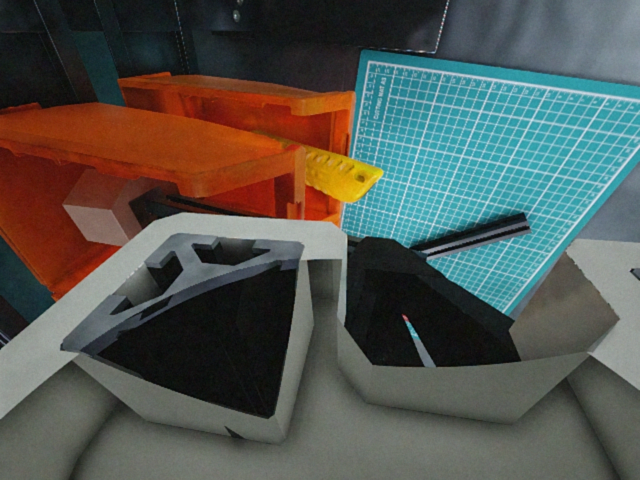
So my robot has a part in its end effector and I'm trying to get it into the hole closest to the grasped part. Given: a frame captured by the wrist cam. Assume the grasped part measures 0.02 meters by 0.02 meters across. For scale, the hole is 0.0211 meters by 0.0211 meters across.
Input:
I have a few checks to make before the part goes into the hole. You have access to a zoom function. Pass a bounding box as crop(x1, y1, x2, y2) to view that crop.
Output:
crop(100, 160, 210, 270)
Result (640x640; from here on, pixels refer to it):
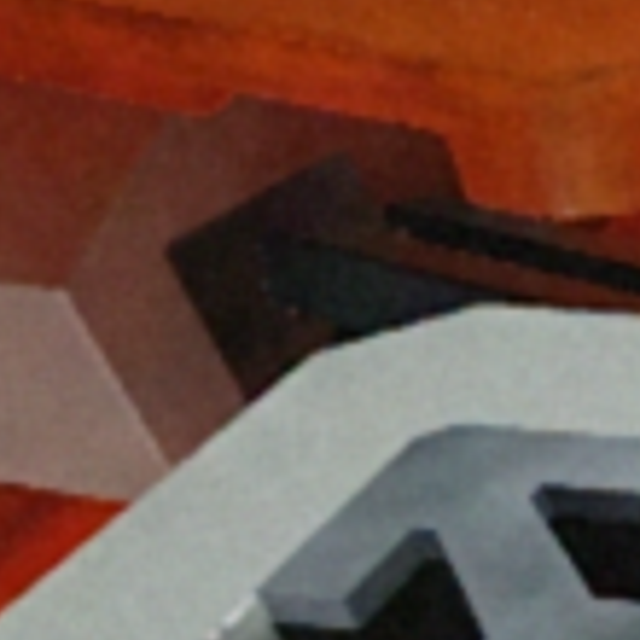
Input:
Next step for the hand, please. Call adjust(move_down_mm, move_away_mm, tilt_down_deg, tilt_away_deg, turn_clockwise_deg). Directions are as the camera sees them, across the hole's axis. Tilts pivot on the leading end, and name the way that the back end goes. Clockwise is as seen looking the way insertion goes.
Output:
adjust(-1.0, -3.7, -7, 1, -16)
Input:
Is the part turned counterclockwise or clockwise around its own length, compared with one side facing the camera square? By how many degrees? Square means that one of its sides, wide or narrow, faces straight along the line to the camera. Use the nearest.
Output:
counterclockwise, 27 deg
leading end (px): [369, 311]
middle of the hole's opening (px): [309, 294]
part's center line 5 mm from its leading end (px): [407, 322]
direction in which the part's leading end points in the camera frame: [-0.92, -0.23, 0.33]
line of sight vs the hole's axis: 40 deg
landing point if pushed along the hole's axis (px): [342, 308]
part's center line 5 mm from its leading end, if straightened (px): [408, 315]
